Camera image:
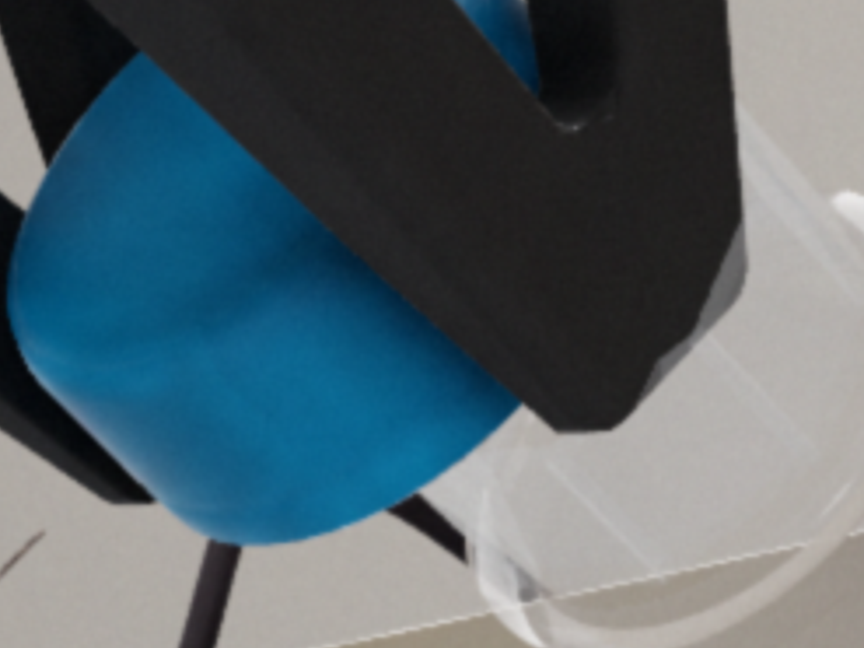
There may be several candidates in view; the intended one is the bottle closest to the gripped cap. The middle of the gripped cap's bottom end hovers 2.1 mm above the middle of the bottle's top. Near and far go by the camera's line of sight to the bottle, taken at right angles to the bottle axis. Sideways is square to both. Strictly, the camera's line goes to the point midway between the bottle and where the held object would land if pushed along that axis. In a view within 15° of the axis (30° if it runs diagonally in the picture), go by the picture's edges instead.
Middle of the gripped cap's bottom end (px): [392, 306]
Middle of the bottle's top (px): [562, 279]
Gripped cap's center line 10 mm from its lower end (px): [280, 189]
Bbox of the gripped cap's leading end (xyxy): [155, 75, 641, 550]
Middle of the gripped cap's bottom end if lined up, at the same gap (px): [539, 255]
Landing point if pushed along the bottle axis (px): [415, 329]

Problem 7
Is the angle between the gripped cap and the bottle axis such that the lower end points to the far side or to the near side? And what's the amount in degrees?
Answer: Near side, 1°

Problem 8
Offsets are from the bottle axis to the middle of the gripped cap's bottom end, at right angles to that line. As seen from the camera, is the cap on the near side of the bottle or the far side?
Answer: far

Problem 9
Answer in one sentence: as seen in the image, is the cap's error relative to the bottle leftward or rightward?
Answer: Its error is leftward.

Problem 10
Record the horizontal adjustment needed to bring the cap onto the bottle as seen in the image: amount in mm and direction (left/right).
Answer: 7.5 mm right
